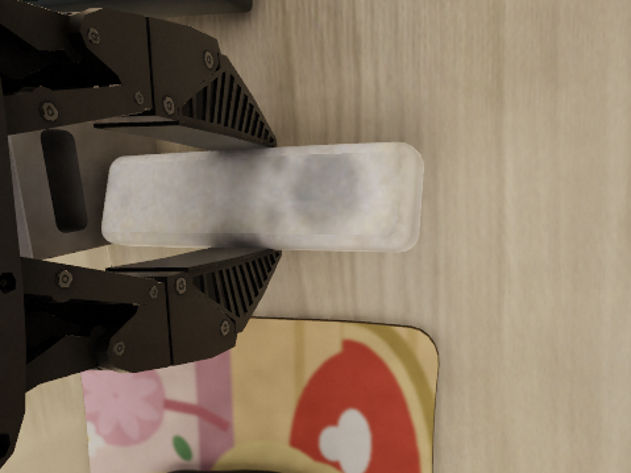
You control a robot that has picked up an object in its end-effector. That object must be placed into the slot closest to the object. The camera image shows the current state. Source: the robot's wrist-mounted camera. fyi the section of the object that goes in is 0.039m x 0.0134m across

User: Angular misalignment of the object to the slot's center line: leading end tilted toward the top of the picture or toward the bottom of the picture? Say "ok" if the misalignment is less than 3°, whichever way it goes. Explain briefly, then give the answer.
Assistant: Leading end at x=115, y=200
50 mm back along its center line: x=203, y=199
If it were straight, that would be at x=219, y=198
The difference has a component of 0.2 px toward the bottom of the picture
At about 2.38 px/mm, that's 0.2 / 2.38 = 0.1 mm
Its rear end leans asin(0.1 / 50) = 0° that way
=> ok
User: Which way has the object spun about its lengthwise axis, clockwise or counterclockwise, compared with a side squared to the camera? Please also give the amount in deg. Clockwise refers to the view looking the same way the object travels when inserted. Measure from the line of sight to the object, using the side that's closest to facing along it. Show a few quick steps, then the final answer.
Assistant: Across its leading end, its midline runs from x=109, y=237 to x=120, y=165
Square to the camera, that would run from x=118, y=237 to x=111, y=163
So it's rolled about 14° clockwise
=> Clockwise, 14°
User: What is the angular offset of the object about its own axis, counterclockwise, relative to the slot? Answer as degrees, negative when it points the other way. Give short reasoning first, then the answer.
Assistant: Across its leading end, its midline runs from x=109, y=237 to x=120, y=165
Matched to the slot, that would run from x=120, y=237 to x=109, y=163
So it's rolled about 19° clockwise
=> -19
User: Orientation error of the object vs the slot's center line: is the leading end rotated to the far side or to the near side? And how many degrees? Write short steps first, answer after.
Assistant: If it were straight, the object would be seen about 50° from end-on
It's seen about 38° from end-on
Its rear end leans 50 - 38 = 12° to the near side, so its leading end points to the far side
=> Far side, 12°
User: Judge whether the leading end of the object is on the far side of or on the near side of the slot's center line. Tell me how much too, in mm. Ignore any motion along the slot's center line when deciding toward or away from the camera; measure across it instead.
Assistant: Far side, 20.0 mm
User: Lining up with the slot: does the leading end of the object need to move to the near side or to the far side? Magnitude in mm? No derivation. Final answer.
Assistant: Near side, 20.0 mm
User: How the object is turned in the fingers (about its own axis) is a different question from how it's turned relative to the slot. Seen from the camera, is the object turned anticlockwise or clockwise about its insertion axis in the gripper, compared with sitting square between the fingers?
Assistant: Clockwise
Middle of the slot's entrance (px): x=65, y=181
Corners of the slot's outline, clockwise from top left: x=38, y=128, x=73, y=130, x=89, y=228, x=57, y=234
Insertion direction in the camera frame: [-0.99, 0.01, 0.13]
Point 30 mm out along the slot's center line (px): x=132, y=179
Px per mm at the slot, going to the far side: 2.1
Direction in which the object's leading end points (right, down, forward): [-0.95, -0.02, 0.32]
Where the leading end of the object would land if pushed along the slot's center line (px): x=106, y=201
